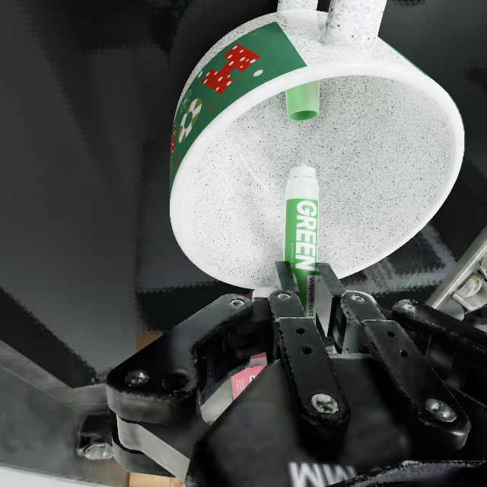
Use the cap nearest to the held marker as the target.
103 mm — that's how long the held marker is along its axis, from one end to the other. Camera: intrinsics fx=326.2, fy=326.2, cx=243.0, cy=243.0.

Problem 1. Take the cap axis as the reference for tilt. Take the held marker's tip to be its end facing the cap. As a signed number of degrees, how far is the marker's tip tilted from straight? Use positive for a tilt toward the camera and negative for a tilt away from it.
-7°

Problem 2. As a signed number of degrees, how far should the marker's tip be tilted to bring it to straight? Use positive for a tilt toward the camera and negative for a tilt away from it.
+7°

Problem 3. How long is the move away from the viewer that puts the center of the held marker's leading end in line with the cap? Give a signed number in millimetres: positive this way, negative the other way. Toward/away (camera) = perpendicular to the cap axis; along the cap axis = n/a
-8

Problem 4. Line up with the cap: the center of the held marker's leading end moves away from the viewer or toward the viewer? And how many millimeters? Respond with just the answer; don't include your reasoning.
Toward, 8 mm

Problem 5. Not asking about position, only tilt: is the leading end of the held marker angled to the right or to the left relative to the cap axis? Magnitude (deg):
Right, 4 deg

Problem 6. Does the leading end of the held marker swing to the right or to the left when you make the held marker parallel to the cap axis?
Left

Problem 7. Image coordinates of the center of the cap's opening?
(303, 115)

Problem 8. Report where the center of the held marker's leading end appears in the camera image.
(302, 163)

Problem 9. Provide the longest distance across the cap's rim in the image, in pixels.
29 px

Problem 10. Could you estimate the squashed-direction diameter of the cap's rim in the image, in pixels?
9 px

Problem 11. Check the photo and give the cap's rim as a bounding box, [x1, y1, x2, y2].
[289, 110, 317, 120]

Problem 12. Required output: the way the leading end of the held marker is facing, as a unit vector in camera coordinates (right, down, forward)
[0.04, -1.00, 0.05]

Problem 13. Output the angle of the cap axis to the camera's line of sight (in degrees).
72 deg

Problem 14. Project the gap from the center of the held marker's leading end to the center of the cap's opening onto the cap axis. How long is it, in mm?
23 mm

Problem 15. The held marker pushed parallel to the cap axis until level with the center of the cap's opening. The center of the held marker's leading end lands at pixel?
(301, 120)
